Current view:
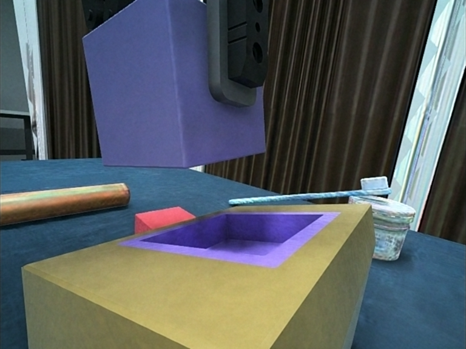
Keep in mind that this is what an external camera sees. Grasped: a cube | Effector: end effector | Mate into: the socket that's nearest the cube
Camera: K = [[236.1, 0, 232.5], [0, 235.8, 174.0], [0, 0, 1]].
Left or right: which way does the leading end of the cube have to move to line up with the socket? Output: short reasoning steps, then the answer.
Leading end at (188, 159), socket at (237, 226)
Gap along the axis ≈ 29.0 mm
Pushed straight in, it lands at (195, 225)
Its miss has a component of 41.1 px left
Scale that way ≈ 2.46 px/mm
Offset = 41.1 / 2.46 = 16.7 mm
Answer: right

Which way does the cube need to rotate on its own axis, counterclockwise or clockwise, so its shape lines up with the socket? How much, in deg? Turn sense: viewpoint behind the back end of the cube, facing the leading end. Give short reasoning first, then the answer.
Across its leading end, its midline runs from (136, 167) to (223, 153)
Matched to the socket, that would run from (137, 167) to (223, 153)
So it's rolled about 1° clockwise
Answer: counterclockwise, 1°

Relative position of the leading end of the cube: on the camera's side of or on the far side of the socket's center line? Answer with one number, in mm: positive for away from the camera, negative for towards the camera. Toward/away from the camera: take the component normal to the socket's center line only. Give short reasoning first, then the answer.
Leading end at (188, 159), socket at (237, 226)
Gap along the axis ≈ 29.0 mm
Pushed straight in, it lands at (195, 225)
Its miss has a component of 7.0 px away from the camera
Scale that way ≈ 0.47 px/mm
Offset = 7.0 / 0.47 = 14.9 mm
Answer: 14.9

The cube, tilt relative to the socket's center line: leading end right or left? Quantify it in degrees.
left, 1°

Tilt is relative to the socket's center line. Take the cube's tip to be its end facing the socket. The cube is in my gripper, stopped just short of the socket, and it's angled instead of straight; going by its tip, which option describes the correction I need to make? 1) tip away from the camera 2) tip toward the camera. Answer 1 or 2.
2

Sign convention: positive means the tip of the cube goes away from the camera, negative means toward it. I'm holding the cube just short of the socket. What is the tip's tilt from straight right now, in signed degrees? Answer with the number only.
10
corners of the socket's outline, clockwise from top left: (138, 240), (225, 214), (324, 214), (264, 255)
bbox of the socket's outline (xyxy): [138, 214, 324, 255]
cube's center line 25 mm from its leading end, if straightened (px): (182, 102)
